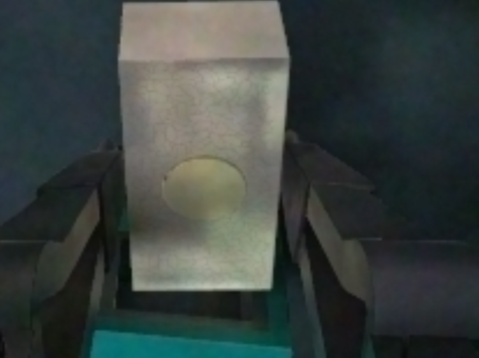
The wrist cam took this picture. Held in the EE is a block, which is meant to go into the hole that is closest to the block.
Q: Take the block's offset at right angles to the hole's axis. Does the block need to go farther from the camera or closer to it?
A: Closer to the camera, by 2.3 mm.
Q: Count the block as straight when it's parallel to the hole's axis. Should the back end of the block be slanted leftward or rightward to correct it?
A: It should be slanted rightward.
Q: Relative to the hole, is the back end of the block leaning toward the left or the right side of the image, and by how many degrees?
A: Toward the left side, 6 degrees
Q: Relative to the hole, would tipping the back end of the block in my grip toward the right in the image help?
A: Yes
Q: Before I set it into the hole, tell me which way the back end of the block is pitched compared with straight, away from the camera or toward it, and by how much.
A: Toward the camera by 2°
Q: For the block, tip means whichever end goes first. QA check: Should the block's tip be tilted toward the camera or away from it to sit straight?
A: The tip should be tilted 2° toward the camera.
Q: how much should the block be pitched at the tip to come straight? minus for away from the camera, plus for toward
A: +2°
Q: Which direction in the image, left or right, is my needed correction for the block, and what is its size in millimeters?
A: Left, 3.3 mm
